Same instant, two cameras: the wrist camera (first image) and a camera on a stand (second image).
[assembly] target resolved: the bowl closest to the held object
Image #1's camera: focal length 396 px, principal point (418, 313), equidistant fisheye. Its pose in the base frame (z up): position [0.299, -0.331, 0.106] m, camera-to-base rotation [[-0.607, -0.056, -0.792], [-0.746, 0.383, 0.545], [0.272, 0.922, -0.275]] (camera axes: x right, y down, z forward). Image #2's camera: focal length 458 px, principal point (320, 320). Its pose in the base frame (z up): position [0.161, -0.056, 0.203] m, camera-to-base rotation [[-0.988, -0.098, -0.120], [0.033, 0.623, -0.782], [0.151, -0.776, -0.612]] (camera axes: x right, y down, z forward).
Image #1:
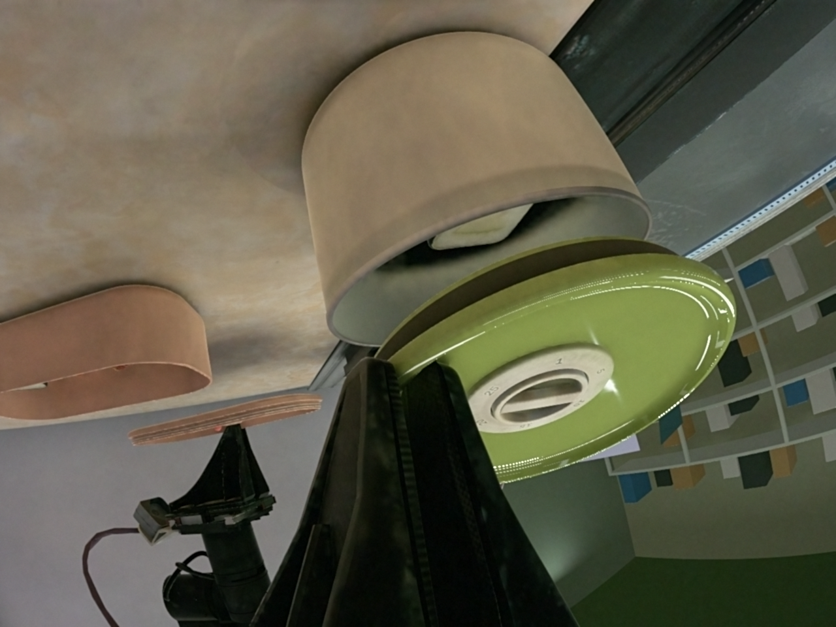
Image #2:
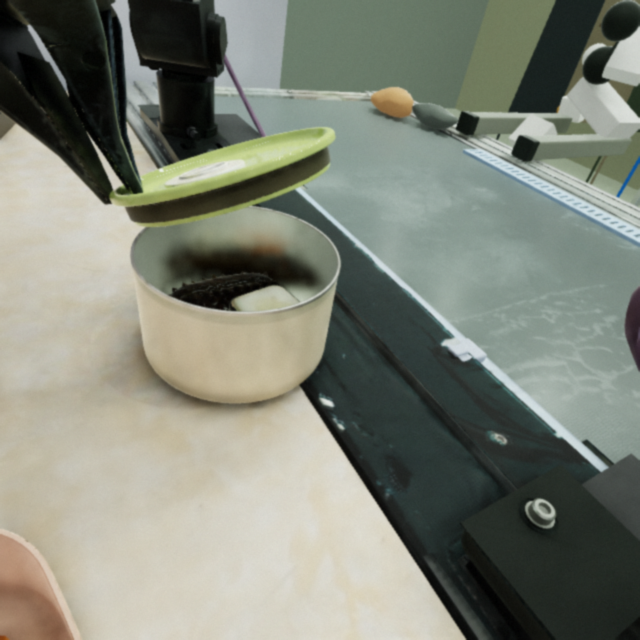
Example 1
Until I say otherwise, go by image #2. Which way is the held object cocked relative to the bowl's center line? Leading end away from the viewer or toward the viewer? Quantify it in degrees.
13° toward

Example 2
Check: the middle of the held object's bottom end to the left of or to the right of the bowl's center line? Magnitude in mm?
5.0 mm left

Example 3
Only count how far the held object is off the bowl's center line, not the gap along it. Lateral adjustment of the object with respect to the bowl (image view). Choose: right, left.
Right

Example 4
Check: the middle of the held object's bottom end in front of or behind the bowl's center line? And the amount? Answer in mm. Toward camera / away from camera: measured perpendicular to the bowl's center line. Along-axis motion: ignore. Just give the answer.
8.0 mm behind

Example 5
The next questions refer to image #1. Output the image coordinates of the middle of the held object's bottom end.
(541, 374)

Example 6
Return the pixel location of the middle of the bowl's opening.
(496, 288)

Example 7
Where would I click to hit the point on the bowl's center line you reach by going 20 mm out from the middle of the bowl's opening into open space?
(515, 344)

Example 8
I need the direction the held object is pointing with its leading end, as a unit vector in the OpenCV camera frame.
[-0.15, -0.75, 0.64]

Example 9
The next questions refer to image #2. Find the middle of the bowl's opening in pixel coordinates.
(239, 251)

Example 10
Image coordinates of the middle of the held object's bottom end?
(232, 189)

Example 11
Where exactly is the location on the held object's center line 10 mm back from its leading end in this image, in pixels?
(226, 170)

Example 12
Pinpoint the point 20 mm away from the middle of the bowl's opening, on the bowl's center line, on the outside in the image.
(241, 218)

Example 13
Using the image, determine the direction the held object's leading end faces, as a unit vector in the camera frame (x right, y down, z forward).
[0.24, 0.85, 0.46]

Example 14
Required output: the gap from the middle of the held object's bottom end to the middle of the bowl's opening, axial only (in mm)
32.6

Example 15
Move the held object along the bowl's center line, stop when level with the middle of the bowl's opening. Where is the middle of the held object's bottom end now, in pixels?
(230, 243)

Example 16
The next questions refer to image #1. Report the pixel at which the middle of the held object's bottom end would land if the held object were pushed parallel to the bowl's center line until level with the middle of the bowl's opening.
(507, 277)

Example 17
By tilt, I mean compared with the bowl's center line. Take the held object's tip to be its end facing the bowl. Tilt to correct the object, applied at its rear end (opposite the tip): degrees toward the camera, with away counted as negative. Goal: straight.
-25°
